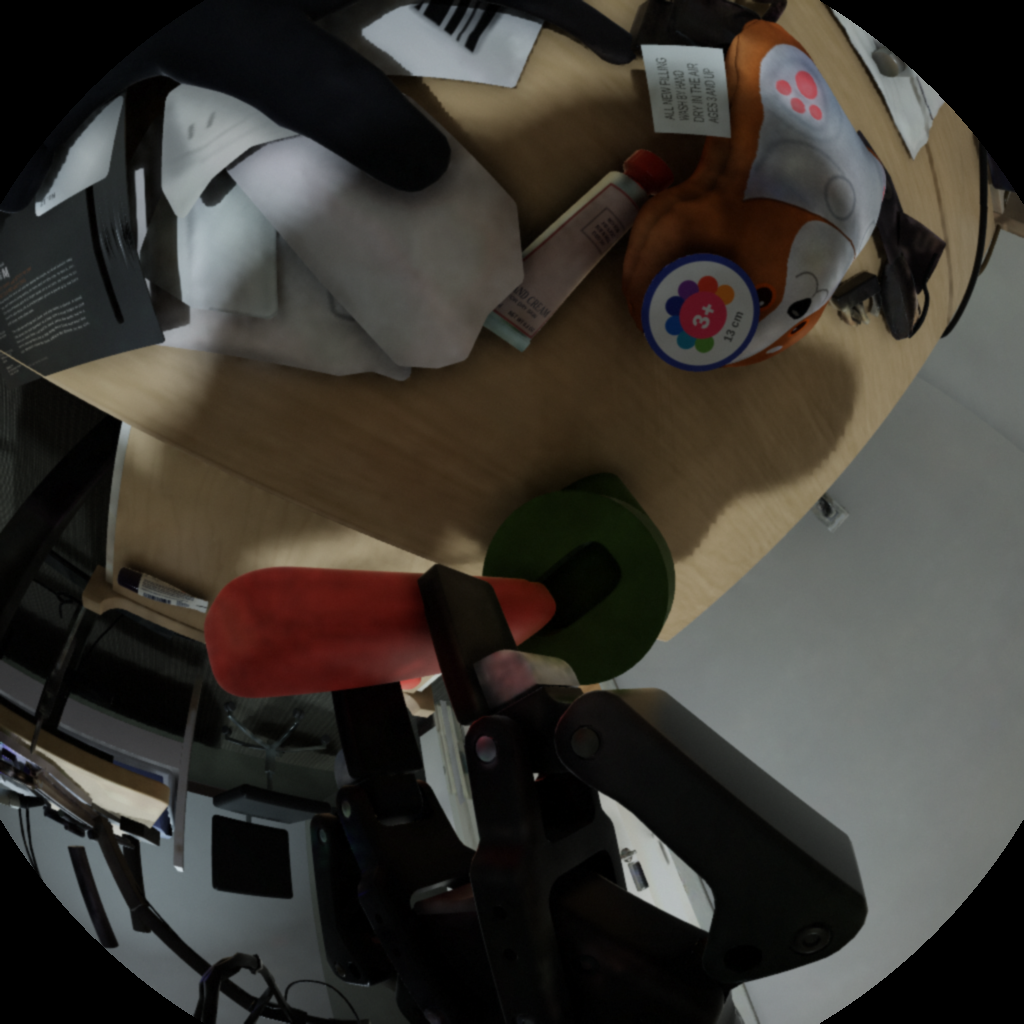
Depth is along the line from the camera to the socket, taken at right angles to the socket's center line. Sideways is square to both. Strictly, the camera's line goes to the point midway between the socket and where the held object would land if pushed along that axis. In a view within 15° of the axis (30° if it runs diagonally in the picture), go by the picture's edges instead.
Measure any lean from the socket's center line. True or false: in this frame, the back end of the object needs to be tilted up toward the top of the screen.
False
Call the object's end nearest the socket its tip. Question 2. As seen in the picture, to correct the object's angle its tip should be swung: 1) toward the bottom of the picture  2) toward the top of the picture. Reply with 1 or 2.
2
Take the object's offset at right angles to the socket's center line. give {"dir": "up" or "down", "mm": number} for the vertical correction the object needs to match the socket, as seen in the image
{"dir": "up", "mm": 2.6}
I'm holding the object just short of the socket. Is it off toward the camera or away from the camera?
It's off away from the camera.
